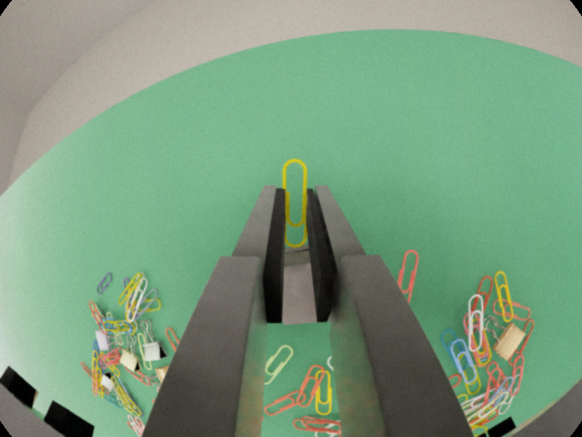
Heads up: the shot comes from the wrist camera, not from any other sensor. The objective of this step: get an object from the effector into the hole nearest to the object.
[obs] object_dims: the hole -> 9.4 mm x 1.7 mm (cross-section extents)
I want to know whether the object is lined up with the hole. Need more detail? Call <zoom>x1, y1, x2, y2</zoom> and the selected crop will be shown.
<zoom>220, 130, 350, 260</zoom>
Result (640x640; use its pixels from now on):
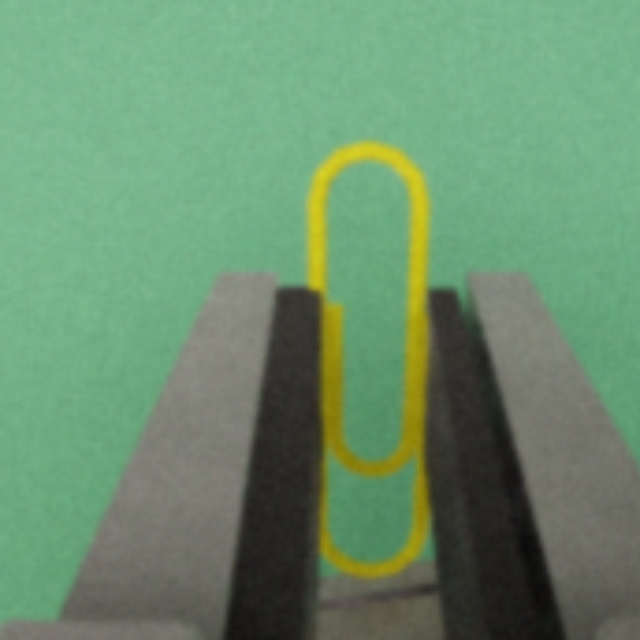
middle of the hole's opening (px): (377, 597)
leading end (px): (369, 578)
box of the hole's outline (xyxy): [315, 582, 439, 612]
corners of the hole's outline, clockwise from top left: (318, 600), (439, 582), (437, 593), (315, 612)
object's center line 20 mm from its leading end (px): (373, 328)
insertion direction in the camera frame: [0.24, 0.91, 0.34]
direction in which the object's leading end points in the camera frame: [-0.01, 0.89, 0.46]
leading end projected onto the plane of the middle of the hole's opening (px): (373, 594)
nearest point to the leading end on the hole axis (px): (372, 580)

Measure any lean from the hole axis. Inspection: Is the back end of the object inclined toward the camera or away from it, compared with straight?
The back end is inclined 8° toward the camera.

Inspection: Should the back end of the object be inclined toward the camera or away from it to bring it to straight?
The back end should be inclined 8° away from the camera.

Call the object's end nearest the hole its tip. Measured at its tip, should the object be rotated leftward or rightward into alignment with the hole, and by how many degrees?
Rightward, 13°

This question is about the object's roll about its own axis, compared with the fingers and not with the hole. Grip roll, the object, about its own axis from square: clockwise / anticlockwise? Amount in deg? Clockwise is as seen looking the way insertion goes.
3° clockwise

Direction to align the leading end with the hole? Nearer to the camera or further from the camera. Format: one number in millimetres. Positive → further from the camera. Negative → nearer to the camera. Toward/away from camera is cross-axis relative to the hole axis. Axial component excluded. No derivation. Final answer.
-0.6
